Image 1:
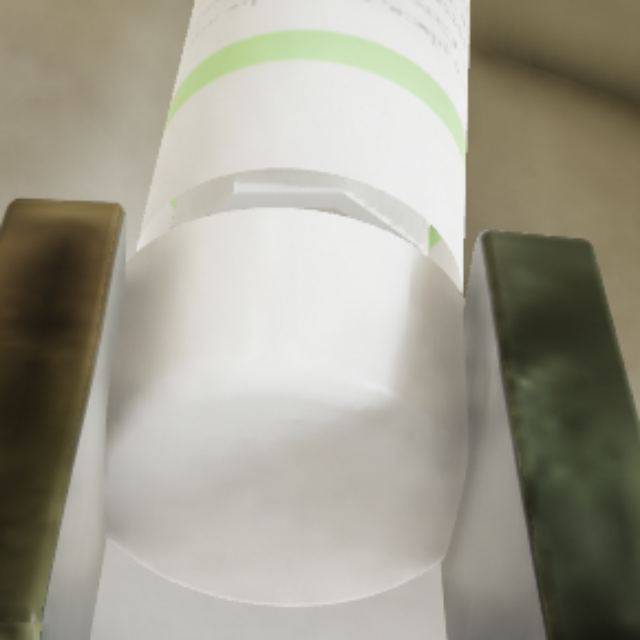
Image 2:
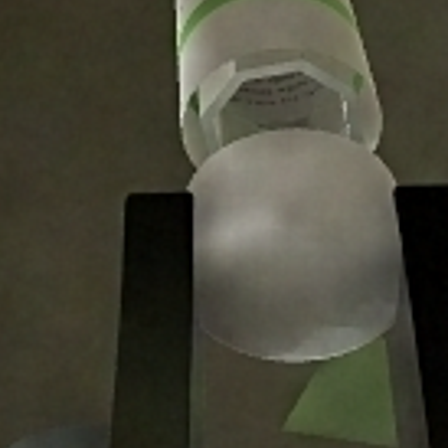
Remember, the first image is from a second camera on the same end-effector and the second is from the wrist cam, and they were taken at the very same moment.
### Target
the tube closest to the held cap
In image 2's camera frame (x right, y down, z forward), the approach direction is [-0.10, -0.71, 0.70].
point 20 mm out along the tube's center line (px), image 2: (299, 247)
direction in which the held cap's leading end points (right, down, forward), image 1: [0.04, -0.70, 0.71]
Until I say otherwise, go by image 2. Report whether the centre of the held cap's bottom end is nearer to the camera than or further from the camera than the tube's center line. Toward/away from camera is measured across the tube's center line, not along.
further
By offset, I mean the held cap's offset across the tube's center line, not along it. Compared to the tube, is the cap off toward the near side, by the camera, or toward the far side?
Toward the far side, 4 mm.
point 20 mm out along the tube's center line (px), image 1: (273, 509)
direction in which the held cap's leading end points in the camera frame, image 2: [-0.07, -0.71, 0.70]
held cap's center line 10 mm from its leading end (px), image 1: (280, 455)
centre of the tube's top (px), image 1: (297, 288)
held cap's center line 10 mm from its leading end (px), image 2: (297, 271)
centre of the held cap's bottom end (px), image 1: (289, 338)
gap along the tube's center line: 9 mm
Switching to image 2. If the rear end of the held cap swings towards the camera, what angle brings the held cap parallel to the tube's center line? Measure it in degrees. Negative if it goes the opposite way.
0.0
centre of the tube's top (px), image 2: (282, 129)
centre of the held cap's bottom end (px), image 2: (291, 209)
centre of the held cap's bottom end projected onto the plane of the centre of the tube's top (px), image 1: (299, 243)
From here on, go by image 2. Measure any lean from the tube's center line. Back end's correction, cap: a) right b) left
a
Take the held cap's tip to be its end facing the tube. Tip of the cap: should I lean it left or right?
Left.
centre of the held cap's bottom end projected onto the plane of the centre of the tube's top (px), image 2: (284, 158)
